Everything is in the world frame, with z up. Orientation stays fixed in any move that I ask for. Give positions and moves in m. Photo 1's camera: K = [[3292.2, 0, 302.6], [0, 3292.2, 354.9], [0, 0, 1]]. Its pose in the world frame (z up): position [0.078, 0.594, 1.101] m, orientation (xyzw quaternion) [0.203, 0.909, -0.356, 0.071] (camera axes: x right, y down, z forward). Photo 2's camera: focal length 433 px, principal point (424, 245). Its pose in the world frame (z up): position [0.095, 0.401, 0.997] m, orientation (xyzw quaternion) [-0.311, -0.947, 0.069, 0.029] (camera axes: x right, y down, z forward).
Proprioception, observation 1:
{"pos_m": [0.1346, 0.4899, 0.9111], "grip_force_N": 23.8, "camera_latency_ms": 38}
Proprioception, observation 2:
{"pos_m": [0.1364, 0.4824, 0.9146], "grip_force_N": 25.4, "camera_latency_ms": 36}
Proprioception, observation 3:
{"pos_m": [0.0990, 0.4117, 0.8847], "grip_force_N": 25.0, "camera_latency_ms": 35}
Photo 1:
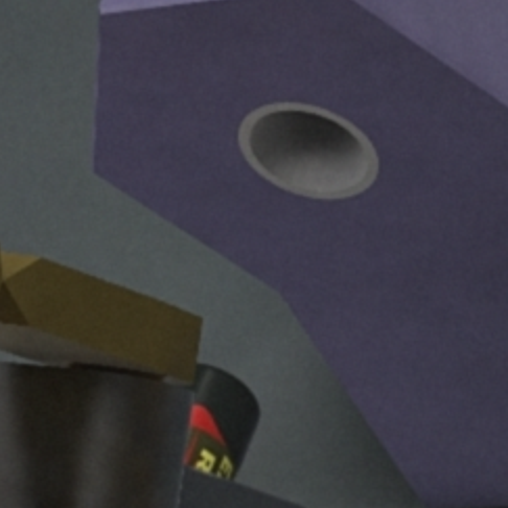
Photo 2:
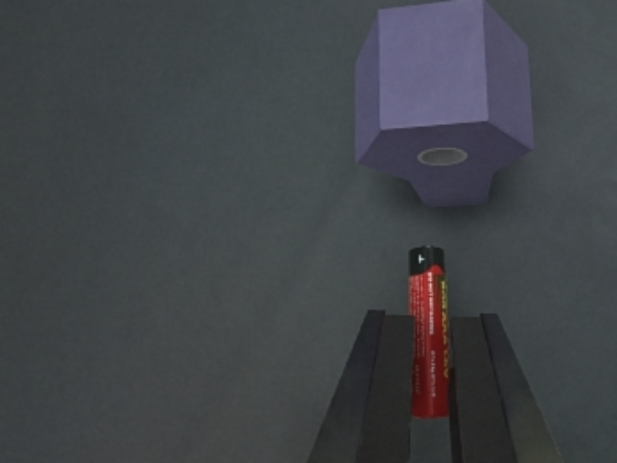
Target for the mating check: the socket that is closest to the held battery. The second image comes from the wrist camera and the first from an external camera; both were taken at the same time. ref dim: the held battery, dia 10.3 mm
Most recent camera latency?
35 ms

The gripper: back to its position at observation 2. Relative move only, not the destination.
[0.0374, 0.0707, 0.0299]

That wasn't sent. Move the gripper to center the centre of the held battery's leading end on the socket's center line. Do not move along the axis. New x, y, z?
[0.0950, 0.4145, 0.8910]

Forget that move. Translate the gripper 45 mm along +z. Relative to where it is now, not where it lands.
[0.0000, 0.0000, 0.0450]
